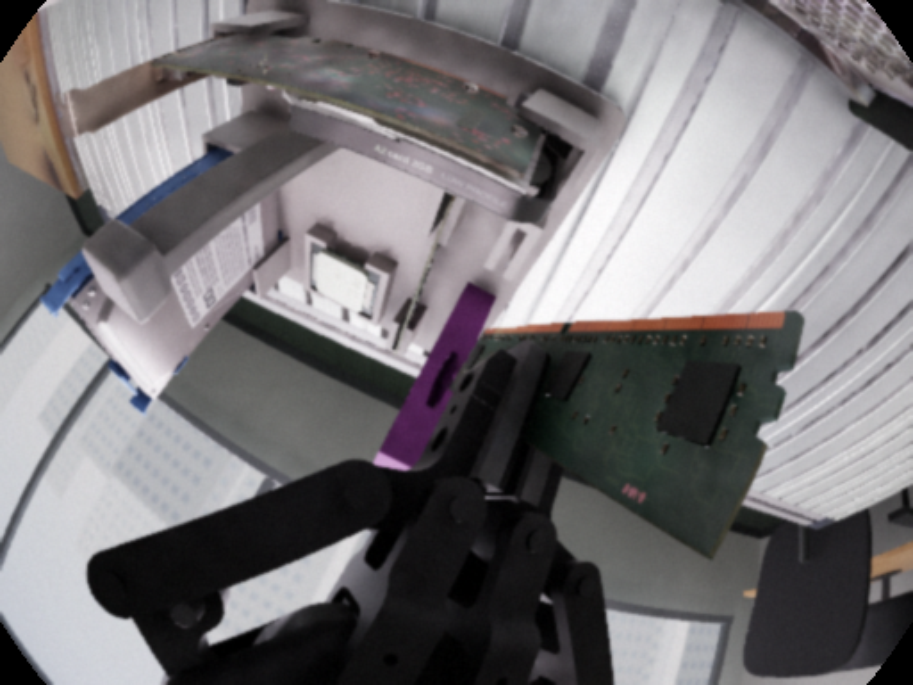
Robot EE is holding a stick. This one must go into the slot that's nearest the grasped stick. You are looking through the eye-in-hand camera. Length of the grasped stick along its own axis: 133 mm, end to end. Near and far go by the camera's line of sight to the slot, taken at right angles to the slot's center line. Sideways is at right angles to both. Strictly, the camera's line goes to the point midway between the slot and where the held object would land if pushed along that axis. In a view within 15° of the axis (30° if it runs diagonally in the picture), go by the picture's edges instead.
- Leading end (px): (467,359)
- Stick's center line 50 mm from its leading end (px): (509,368)
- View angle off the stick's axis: 15 degrees
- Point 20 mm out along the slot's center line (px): (456,358)
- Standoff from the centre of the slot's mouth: 26.9 mm
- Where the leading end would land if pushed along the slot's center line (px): (449,386)

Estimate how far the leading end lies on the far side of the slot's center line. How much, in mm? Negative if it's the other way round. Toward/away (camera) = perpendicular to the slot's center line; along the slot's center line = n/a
-1.9

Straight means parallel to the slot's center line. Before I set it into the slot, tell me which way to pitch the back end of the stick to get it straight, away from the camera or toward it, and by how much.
Away from the camera by 31°

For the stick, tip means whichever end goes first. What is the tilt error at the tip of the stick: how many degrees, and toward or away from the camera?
31° away from the camera
